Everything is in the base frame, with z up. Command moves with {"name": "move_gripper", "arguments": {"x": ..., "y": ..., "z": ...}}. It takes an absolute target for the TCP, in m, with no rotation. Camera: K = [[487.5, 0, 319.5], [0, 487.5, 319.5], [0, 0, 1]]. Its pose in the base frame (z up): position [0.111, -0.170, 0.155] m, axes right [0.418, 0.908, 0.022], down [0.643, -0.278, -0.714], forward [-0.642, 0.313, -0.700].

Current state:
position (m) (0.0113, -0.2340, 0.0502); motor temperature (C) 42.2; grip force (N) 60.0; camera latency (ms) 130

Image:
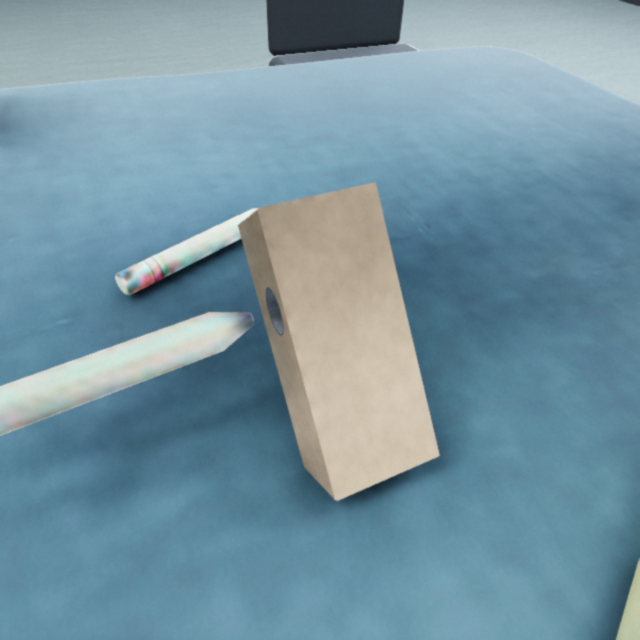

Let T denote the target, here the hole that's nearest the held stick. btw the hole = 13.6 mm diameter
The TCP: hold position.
{"name": "move_gripper", "arguments": {"x": 0.0113, "y": -0.2340, "z": 0.0502}}

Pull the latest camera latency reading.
130 ms
